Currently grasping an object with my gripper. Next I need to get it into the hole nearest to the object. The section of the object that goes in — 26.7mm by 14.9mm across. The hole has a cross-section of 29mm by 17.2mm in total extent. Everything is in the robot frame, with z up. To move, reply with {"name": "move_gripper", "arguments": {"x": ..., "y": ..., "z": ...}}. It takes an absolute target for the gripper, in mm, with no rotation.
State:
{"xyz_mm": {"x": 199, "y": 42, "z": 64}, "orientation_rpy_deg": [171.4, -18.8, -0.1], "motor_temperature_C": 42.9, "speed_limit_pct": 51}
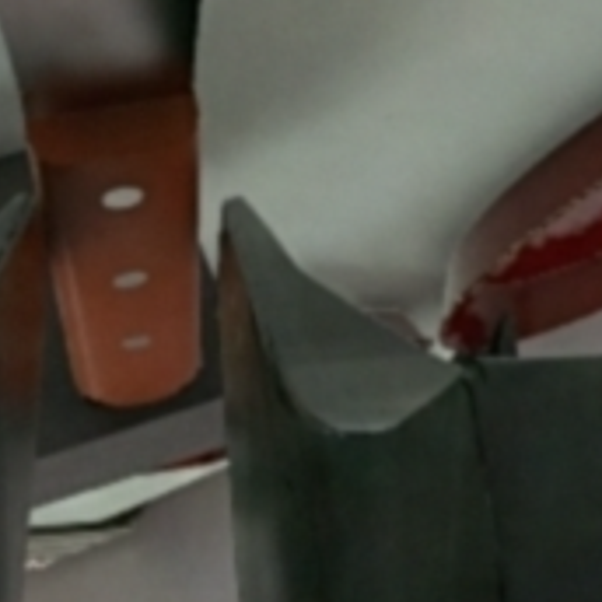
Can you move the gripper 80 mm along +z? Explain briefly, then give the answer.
Now at {"x": 199, "y": 42, "z": 64}
Move by {"x": 0, "y": 0, "z": 80}
x: 199 + 0 = 199
y: 42 + 0 = 42
z: 64 + 80 = 144
So: {"name": "move_gripper", "arguments": {"x": 199, "y": 42, "z": 144}}
